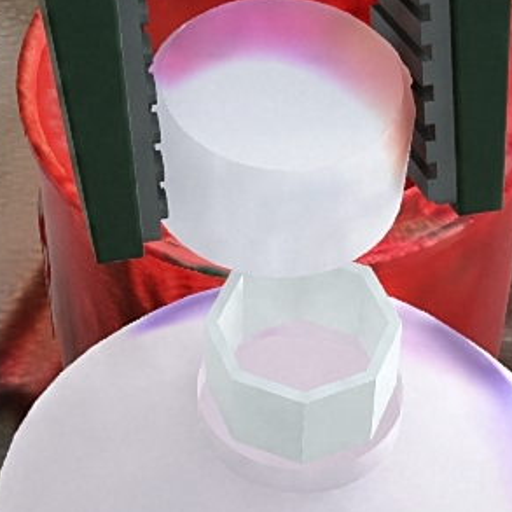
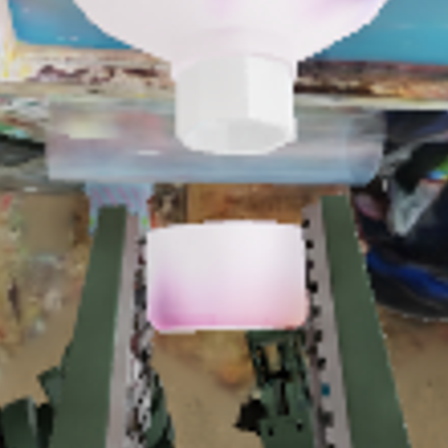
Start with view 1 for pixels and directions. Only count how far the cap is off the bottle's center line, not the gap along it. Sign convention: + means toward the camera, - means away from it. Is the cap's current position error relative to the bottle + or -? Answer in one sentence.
The error is -.

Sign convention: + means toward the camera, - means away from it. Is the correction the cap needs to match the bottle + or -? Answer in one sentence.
The correction is +.

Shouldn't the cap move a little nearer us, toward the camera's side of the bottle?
Yes

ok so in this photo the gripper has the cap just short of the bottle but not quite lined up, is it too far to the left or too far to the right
too far to the left

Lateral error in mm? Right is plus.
-3 mm

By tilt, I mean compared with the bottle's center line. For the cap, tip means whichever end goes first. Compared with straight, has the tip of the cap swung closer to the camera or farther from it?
farther

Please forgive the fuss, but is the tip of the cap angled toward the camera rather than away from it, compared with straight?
No

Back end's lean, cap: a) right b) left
a

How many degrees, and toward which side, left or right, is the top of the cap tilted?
2 degrees, right
